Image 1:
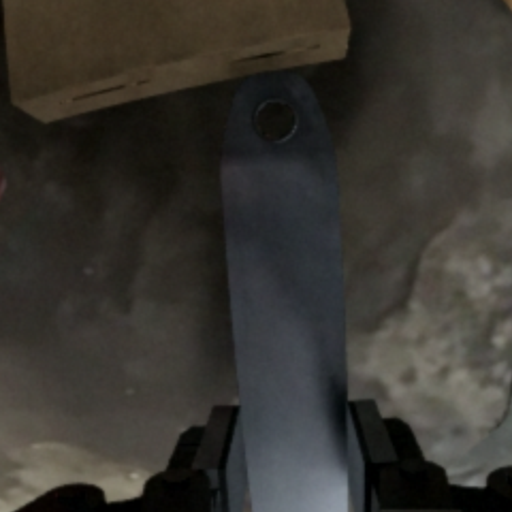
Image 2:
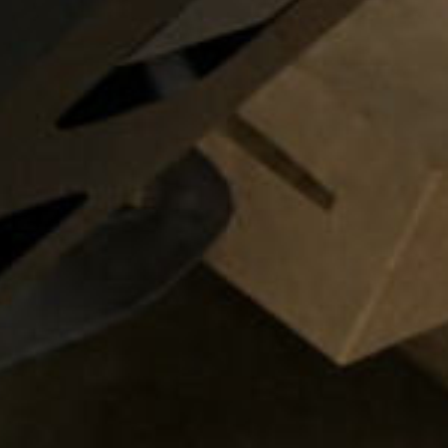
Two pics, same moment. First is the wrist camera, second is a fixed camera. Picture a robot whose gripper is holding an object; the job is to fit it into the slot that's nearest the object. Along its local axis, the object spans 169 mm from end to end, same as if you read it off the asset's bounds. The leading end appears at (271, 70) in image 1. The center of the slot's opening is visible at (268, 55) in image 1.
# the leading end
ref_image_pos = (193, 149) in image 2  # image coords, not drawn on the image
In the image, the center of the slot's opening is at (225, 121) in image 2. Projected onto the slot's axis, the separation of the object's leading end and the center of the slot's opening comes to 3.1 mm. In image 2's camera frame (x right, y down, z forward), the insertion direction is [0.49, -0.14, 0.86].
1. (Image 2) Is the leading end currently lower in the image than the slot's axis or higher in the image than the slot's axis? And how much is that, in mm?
Lower, 1.3 mm
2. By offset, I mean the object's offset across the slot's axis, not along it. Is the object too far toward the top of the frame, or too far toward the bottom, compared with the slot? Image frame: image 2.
Too far toward the bottom
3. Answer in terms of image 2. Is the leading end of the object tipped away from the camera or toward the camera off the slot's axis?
Toward
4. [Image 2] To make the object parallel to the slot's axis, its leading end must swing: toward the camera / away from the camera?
Away
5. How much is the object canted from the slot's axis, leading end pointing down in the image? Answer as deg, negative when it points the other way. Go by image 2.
-1
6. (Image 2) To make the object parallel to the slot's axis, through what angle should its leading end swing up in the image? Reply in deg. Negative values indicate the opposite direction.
-1
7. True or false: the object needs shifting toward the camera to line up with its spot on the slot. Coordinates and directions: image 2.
True
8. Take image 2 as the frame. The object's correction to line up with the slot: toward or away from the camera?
Toward
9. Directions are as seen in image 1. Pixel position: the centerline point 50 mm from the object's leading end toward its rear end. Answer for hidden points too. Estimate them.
(286, 293)
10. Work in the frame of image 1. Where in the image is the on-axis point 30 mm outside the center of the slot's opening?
(294, 186)
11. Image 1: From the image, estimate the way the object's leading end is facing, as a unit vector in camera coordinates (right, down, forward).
[-0.07, -0.98, -0.20]
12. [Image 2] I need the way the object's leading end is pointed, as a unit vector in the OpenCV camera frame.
[0.64, -0.21, 0.74]
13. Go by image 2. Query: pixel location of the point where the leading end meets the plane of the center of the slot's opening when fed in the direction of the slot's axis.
(215, 142)
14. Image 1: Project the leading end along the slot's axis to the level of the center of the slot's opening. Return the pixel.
(269, 58)
